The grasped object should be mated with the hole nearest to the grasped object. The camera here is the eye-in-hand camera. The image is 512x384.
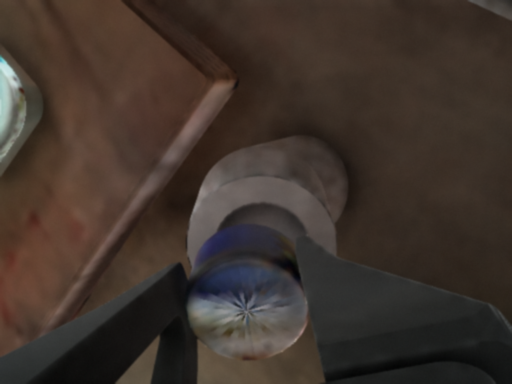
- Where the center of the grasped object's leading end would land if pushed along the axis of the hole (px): (252, 224)

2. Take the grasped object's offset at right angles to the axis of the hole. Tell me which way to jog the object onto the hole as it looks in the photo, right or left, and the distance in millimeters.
Right, 3.2 millimeters

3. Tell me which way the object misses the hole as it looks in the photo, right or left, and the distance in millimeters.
Left, 3.2 millimeters
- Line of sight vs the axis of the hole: 26.6°
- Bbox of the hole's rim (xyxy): [213, 202, 309, 288]
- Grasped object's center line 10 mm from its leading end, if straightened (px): (248, 296)
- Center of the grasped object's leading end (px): (249, 276)

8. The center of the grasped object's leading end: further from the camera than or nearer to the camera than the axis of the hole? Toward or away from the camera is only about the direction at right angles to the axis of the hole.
Nearer

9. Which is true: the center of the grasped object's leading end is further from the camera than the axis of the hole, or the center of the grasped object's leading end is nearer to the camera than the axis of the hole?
Nearer
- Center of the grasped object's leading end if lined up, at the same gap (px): (260, 302)
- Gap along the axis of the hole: 33.3 mm
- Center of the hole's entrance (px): (261, 246)
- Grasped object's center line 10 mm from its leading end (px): (247, 296)
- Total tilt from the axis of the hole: 0.2°
